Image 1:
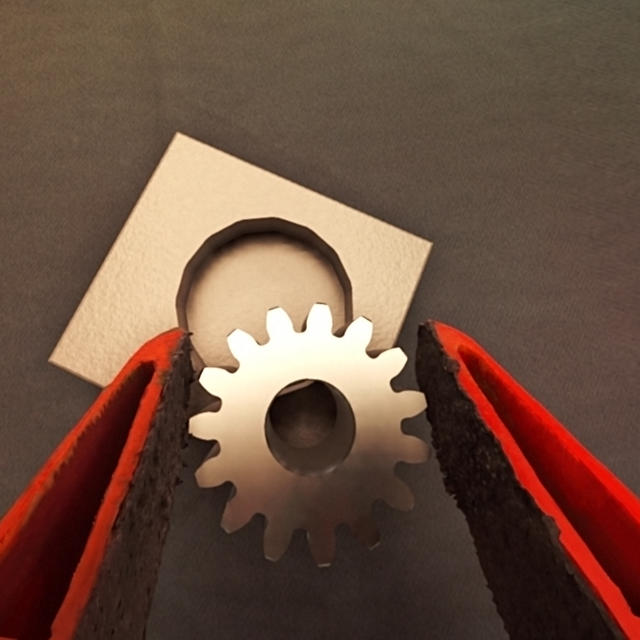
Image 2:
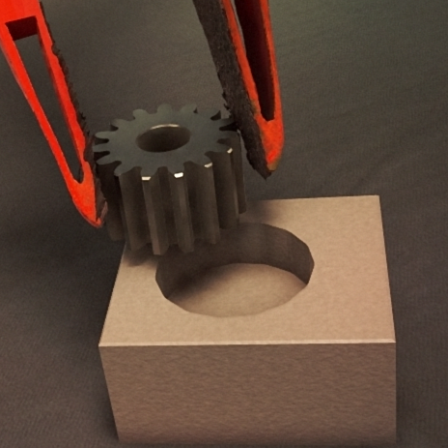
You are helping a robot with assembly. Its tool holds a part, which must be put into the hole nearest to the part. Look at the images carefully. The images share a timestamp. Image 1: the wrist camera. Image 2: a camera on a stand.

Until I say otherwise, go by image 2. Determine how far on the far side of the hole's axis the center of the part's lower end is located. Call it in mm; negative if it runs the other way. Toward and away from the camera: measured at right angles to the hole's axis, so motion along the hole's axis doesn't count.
21

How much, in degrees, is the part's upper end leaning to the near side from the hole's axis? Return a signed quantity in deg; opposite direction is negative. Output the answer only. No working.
0.2

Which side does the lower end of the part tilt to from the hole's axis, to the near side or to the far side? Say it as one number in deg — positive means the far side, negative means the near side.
0.2

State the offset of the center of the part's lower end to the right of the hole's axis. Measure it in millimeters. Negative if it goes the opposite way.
-15
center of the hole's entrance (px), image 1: (265, 302)
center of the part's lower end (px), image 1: (302, 410)
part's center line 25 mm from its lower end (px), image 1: (310, 425)
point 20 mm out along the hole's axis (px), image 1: (263, 292)
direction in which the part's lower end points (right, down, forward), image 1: [-0.02, 0.27, 0.96]
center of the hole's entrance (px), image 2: (233, 266)
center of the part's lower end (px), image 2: (174, 213)
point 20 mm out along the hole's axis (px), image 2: (226, 206)
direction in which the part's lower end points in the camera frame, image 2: [0.15, 0.83, 0.53]
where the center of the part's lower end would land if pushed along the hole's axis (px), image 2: (176, 230)
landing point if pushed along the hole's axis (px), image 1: (301, 407)

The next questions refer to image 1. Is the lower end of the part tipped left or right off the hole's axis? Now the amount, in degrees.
right, 0.3 degrees

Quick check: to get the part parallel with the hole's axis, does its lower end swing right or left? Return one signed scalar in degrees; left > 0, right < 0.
0.3
